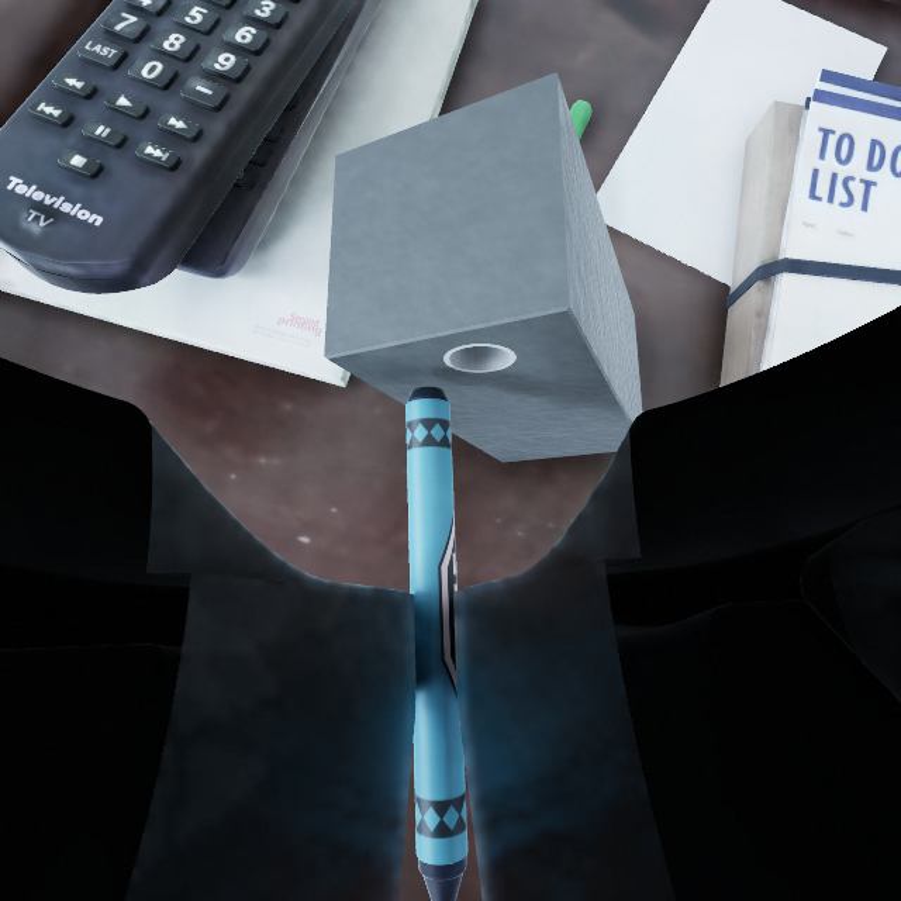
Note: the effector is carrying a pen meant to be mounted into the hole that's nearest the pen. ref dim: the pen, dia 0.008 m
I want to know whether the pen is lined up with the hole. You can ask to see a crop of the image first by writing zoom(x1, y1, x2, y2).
zoom(270, 300, 540, 570)
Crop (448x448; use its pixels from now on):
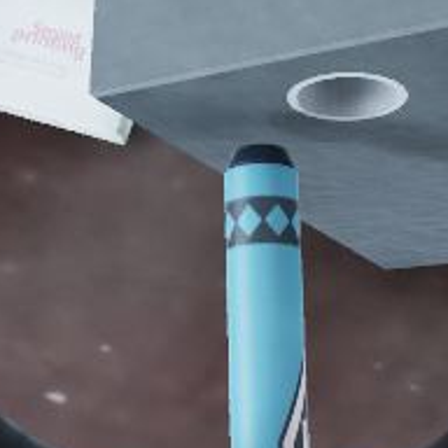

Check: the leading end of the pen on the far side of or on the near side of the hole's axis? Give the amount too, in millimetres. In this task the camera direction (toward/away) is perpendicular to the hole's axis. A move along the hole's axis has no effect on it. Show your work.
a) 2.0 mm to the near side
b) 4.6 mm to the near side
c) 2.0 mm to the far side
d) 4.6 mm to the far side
Leading end at [260, 147], hole at [347, 98]
Gap along the axis ≈ 3.9 mm
Pushed straight in, it lands at [260, 114]
Its miss has a component of 16.5 px to the far side
Scale that way ≈ 3.57 px/mm
Offset = 16.5 / 3.57 = 4.6 mm
So: d

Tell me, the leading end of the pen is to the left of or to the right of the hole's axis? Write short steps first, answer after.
Leading end at [260, 147], hole at [347, 98]
Gap along the axis ≈ 3.9 mm
Pushed straight in, it lands at [260, 114]
Its miss has a component of 86.5 px left
Scale that way ≈ 9.23 px/mm
Offset = 86.5 / 9.23 = 9.4 mm
So: Left

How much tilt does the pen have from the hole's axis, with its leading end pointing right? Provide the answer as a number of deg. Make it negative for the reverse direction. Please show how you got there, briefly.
Leading end at [260, 147]
30 mm back along its center line: [269, 425]
If it were straight, that would be at [257, 425]
The difference has a component of 11.9 px right
At about 9.74 px/mm, that's 11.9 / 9.74 = 1.2 mm
Its rear end leans asin(1.2 / 30) = 2° that way, so its leading end points left
So: -2

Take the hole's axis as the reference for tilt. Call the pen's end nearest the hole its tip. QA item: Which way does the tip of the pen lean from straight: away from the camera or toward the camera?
The tip leans 2° toward the camera.

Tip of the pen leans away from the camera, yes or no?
No
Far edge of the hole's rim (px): [345, 117]
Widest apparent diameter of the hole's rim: 102 px
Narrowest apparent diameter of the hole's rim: 40 px
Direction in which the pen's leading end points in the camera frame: [-0.04, -0.98, 0.21]
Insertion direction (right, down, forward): [0.00, -0.97, 0.24]
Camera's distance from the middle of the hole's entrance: 10.2 cm
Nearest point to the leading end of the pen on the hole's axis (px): [347, 132]
